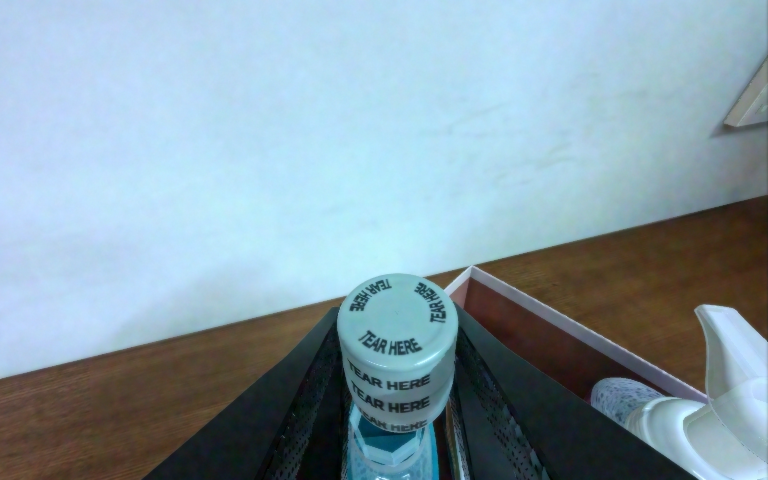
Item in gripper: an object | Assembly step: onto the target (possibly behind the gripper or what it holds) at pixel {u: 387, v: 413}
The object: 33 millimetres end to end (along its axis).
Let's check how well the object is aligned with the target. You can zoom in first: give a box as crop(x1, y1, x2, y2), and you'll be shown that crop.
crop(260, 240, 500, 480)
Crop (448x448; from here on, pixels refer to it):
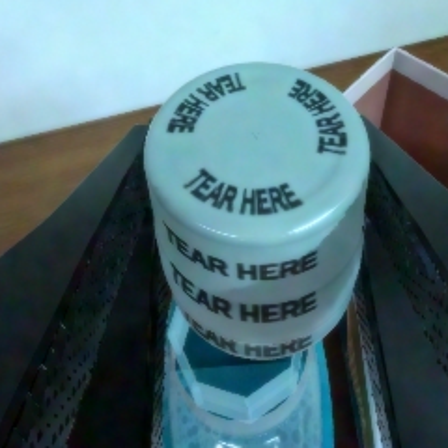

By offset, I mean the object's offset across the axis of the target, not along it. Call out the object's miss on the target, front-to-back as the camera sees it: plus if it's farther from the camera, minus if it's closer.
+3.3 mm

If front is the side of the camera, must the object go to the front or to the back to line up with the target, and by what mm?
To the front, 3.3 mm.

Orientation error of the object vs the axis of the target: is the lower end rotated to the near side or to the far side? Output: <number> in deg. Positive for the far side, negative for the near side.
-4

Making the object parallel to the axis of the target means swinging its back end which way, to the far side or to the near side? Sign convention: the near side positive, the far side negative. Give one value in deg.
4

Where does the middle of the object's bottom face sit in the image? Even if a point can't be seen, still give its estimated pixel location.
(260, 259)

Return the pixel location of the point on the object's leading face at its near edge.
(270, 362)

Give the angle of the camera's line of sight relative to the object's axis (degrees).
28°

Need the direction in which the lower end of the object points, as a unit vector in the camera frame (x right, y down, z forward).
[0.06, 0.81, 0.59]

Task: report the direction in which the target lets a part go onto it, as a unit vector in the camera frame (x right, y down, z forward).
[0.05, 0.76, 0.64]

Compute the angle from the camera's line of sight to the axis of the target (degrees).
19°

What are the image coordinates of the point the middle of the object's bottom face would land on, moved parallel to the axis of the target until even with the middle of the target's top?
(262, 302)

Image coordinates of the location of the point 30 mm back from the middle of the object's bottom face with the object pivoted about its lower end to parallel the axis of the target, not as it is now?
(257, 159)
